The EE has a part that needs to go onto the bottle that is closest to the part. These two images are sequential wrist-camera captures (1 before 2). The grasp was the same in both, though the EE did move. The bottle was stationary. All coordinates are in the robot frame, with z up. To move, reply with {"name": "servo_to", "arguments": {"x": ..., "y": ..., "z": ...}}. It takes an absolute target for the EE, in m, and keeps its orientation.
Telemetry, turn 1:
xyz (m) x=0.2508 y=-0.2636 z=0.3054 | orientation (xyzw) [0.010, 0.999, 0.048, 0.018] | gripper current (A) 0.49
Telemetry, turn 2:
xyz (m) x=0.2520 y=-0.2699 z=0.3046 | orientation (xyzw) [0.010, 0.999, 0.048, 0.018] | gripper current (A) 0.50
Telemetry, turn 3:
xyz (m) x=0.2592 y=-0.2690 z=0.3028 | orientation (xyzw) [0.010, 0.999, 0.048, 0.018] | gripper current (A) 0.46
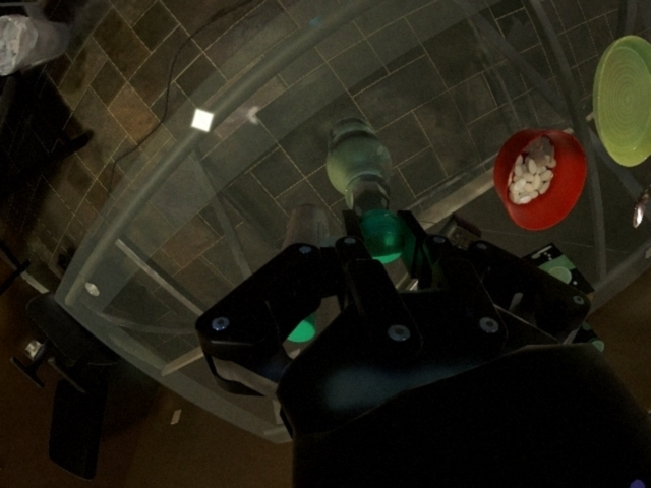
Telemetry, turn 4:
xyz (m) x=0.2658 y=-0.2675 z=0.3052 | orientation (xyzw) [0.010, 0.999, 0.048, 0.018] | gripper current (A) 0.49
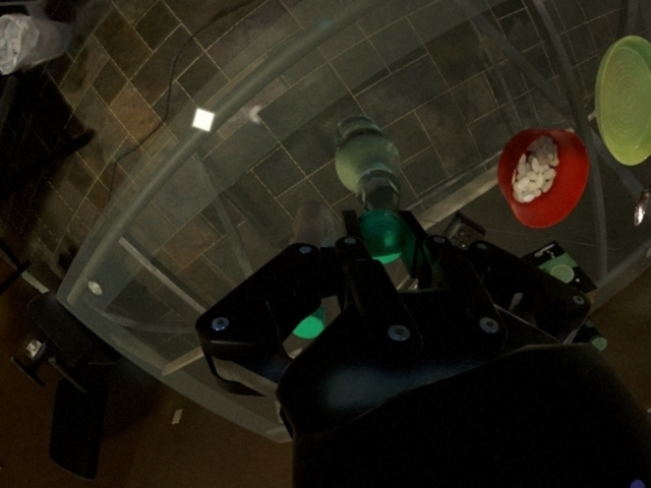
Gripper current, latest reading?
0.49 A
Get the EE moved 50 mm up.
{"name": "servo_to", "arguments": {"x": 0.2658, "y": -0.2675, "z": 0.3552}}
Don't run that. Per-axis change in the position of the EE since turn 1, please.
x=0.0150 y=-0.0039 z=-0.0002
